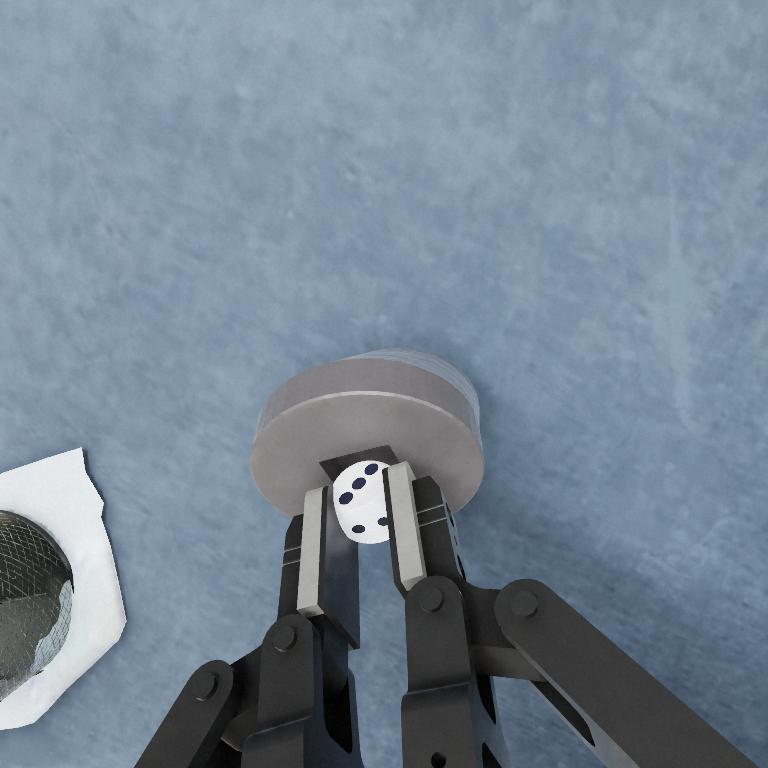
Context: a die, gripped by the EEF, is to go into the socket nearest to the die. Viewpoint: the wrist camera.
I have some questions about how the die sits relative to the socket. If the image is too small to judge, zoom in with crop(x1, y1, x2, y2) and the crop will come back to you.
crop(300, 380, 510, 590)
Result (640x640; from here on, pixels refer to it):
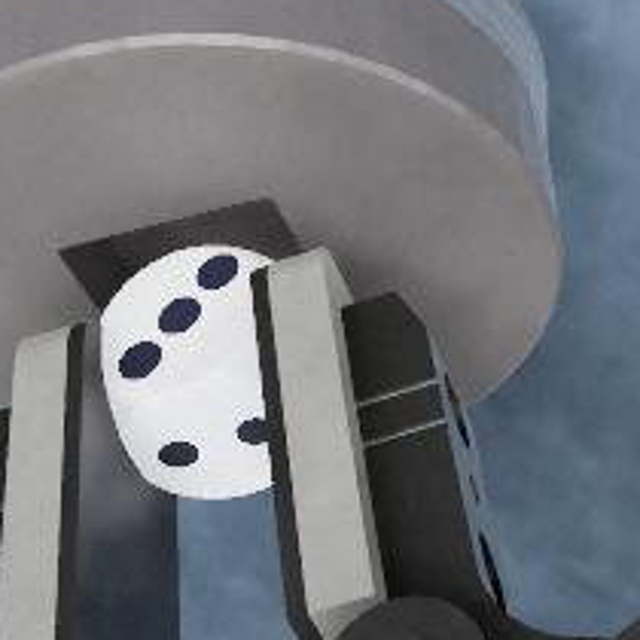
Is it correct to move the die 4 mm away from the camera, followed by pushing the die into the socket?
Not yet. Swing the die's tail end 3 degrees left and 6 degrees away from the camera, pivoting on its leading end. Then make that move, and slide it straight in.
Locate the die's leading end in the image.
(211, 304)
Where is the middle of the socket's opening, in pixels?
(205, 290)
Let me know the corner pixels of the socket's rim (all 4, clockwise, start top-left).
(54, 249), (271, 196), (349, 329), (147, 375)
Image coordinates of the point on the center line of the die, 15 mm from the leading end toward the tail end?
(216, 429)
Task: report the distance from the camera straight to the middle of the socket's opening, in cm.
17.7 cm
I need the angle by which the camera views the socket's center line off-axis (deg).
53 degrees
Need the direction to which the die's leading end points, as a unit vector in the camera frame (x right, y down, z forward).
[-0.05, -0.61, 0.79]
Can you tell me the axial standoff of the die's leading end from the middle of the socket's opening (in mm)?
5 mm
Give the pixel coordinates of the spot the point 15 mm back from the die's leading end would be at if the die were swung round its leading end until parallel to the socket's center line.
(207, 440)
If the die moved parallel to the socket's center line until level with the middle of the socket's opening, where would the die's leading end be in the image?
(212, 262)
